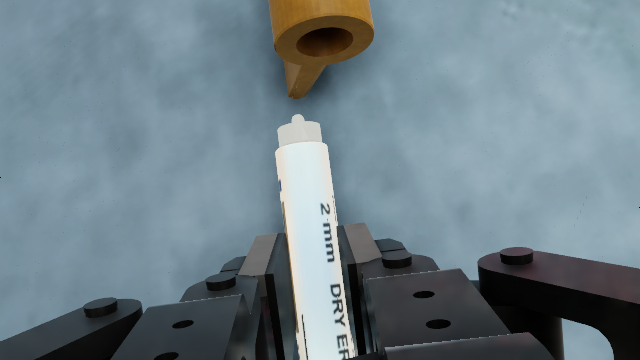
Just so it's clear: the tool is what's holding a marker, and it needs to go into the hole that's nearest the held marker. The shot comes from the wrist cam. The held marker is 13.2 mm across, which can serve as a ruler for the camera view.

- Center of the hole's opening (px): (324, 42)
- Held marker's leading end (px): (297, 114)
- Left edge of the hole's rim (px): (296, 46)
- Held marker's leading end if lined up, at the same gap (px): (334, 102)
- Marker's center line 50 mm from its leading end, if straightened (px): (324, 314)
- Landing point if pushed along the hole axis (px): (289, 56)

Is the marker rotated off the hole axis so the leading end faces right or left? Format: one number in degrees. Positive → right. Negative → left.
1

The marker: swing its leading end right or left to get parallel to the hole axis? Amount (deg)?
Left, 1°

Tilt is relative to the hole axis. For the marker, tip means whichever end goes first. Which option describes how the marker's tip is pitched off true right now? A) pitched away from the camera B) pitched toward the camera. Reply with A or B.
B

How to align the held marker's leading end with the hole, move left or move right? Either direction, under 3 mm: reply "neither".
Right

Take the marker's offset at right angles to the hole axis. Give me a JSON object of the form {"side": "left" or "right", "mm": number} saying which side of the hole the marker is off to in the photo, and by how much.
{"side": "left", "mm": 9.6}

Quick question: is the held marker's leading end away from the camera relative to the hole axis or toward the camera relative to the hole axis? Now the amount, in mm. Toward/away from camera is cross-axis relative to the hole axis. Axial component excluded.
Away, 4.3 mm

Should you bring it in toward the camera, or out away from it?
In toward the camera
